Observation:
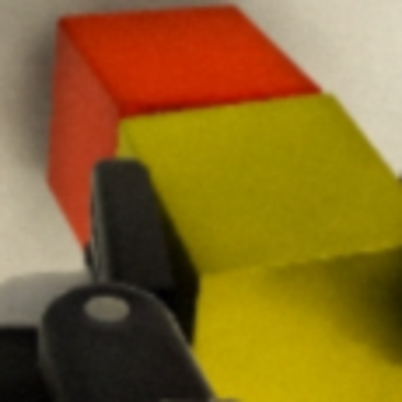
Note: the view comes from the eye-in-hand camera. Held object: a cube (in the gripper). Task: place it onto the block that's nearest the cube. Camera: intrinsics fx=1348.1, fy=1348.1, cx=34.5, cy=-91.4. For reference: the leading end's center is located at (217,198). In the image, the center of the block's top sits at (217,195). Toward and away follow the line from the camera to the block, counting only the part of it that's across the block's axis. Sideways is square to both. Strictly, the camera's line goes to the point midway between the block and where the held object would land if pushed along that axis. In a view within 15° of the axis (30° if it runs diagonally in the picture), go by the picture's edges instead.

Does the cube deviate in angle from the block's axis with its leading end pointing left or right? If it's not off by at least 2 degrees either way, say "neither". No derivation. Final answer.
right

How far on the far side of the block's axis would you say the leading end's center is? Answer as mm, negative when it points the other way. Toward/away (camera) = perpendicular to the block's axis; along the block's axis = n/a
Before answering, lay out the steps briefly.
Leading end at (217,198), block at (217,195)
Gap along the axis ≈ 3.8 mm
Pushed straight on, it lands at (206,183)
Its miss has a component of 16.0 px towards the camera
Scale that way ≈ 5.83 px/mm
Offset = 16.0 / 5.83 = 2.7 mm
So: -2.7

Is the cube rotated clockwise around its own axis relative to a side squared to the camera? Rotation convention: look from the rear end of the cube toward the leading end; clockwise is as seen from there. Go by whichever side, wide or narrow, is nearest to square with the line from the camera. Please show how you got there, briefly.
Across its leading end, its midline runs from (112,213) to (319,183)
Square to the camera, that would run from (122,252) to (313,143)
So it's rolled about 28° clockwise
So: yes

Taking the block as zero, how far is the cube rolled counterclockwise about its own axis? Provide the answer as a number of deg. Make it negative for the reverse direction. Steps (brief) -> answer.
Across its leading end, its midline runs from (112,213) to (319,183)
Matched to the block, that would run from (112,207) to (318,189)
So it's rolled about 4° counterclockwise
So: 4

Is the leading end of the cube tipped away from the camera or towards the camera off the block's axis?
towards
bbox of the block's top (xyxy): [106, 89, 328, 301]
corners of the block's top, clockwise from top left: (122,108), (328,89), (302,274), (106,301)
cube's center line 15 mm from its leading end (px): (260,273)
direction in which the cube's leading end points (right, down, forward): [-0.24, -0.43, 0.87]
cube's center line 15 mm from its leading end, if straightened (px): (267,262)
